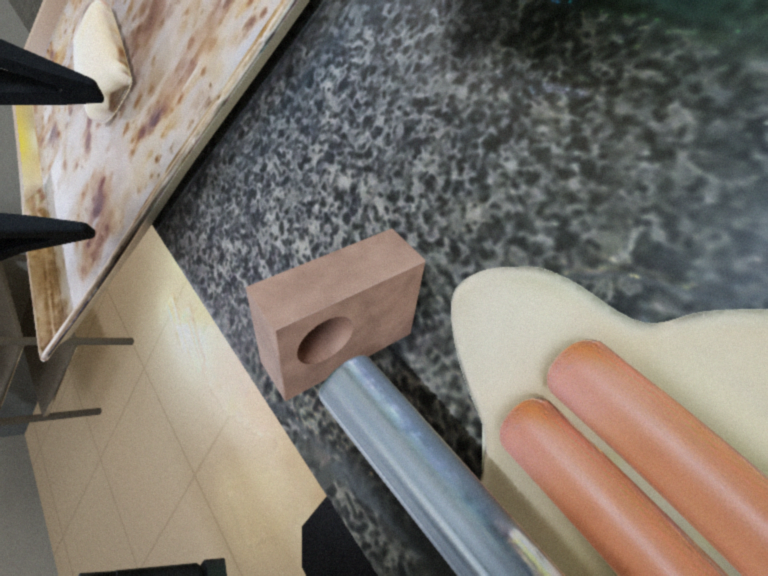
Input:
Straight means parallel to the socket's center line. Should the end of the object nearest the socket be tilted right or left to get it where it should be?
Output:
right

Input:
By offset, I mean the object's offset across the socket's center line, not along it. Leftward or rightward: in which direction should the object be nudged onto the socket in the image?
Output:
Rightward

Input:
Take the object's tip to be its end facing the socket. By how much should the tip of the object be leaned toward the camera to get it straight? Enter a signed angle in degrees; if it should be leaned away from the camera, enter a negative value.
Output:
-4°

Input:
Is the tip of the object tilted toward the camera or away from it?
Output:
toward

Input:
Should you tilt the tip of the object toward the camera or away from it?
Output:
away
